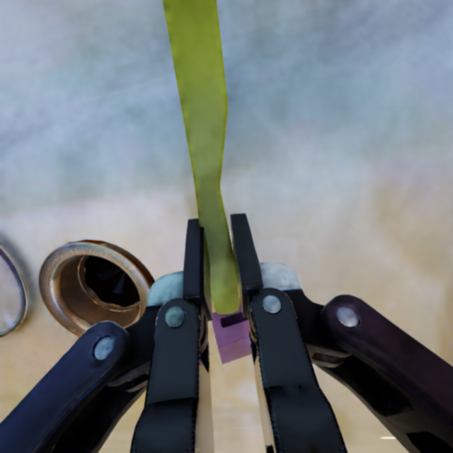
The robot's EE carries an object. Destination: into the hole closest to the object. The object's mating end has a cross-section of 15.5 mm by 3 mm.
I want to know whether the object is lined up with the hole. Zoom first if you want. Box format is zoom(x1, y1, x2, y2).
zoom(140, 230, 290, 380)
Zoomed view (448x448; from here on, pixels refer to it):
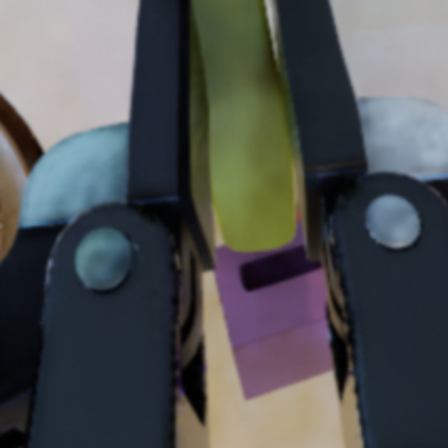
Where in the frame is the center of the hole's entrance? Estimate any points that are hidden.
(282, 266)
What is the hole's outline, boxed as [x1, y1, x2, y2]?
[239, 242, 325, 290]
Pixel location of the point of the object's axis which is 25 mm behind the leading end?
(248, 161)
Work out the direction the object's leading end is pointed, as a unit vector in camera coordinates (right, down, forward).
[0.09, 0.82, 0.56]
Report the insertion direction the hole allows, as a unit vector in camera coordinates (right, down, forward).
[0.09, 0.78, 0.61]
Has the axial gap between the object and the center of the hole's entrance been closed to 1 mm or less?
No
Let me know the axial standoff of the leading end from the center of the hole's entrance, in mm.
16.8
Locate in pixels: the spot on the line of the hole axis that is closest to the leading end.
(277, 223)
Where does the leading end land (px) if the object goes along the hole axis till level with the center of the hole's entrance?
(267, 287)
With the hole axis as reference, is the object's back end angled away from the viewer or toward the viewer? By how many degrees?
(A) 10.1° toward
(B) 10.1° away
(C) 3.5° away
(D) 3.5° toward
C
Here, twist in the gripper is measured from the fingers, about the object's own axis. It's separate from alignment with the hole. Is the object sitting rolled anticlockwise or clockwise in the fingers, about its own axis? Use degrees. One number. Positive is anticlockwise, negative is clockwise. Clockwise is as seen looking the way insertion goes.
-0.4
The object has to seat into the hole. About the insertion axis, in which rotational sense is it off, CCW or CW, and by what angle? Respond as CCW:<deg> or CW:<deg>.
CW:11.2
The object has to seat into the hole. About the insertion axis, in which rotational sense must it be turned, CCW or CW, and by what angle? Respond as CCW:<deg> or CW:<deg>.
CCW:11.2
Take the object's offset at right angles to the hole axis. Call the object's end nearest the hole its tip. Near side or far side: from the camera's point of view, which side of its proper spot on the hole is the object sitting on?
Near side
